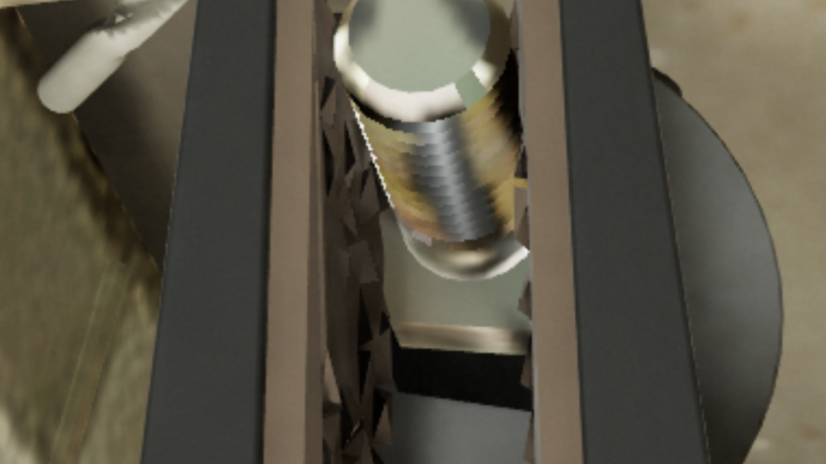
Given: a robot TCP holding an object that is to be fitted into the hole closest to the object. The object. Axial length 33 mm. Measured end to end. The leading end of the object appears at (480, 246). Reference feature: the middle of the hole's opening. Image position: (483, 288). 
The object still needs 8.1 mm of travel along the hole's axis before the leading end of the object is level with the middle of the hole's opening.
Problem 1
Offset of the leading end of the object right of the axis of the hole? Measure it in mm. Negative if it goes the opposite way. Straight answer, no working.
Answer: -1.0
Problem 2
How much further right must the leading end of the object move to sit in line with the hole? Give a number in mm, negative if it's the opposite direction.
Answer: 1.0
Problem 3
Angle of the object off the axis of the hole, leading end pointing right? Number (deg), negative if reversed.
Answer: 11
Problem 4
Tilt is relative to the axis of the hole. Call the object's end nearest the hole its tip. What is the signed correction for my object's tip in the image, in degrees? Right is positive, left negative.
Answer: -11°
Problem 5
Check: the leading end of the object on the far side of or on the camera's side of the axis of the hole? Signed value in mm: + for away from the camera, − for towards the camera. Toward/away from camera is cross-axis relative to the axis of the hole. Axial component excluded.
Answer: 0.0
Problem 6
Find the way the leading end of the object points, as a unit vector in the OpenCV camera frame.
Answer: [0.06, 0.40, 0.92]
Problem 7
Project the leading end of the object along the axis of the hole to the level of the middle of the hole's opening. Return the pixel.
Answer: (470, 283)
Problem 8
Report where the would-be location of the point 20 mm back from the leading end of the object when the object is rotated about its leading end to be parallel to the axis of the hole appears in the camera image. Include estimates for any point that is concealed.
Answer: (512, 133)
